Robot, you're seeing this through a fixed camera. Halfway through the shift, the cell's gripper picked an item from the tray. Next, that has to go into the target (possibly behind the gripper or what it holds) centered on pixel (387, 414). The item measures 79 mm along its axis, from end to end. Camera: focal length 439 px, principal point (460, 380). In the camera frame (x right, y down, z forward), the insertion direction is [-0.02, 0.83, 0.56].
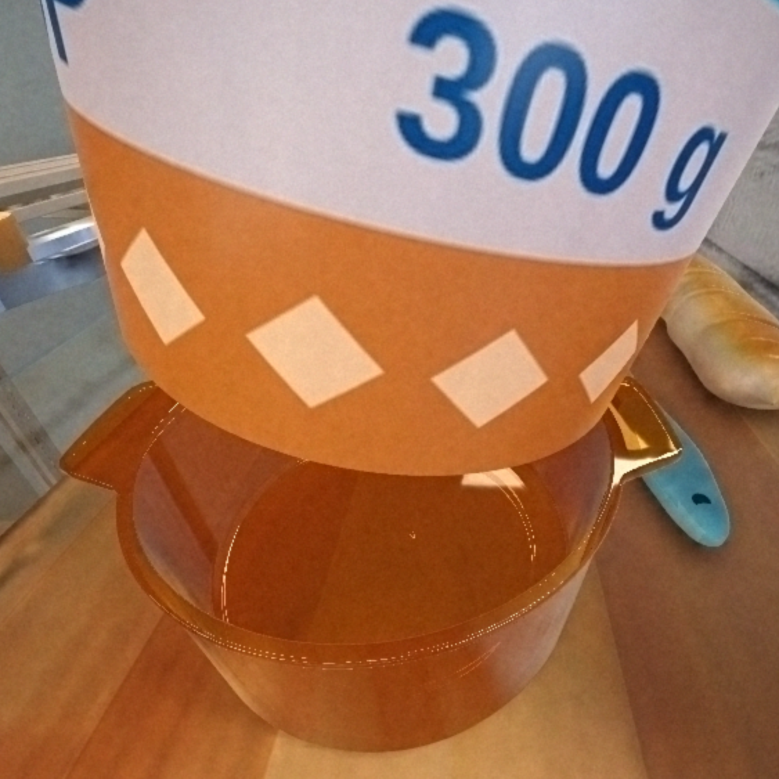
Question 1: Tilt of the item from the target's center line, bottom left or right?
left
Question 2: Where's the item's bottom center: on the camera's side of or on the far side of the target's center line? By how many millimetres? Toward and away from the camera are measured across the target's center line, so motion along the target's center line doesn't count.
camera's side, 5 mm
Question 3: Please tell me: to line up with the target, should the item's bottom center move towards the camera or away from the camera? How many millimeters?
away, 5 mm
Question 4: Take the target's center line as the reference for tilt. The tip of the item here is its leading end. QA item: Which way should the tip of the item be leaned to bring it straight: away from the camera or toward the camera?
The tip should be leaned 4° toward the camera.
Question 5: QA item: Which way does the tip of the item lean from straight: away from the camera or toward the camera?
The tip leans 4° away from the camera.
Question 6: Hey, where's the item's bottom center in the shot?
(397, 302)
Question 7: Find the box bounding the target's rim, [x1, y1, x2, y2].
[131, 318, 611, 635]
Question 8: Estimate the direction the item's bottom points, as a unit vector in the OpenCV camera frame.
[-0.23, 0.78, 0.58]
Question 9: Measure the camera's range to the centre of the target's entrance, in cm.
8.3 cm
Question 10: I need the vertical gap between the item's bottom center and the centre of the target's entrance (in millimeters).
25 mm
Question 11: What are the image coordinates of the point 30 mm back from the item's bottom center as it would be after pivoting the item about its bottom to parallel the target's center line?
(379, 44)
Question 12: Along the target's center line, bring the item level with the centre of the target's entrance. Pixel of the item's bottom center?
(406, 431)
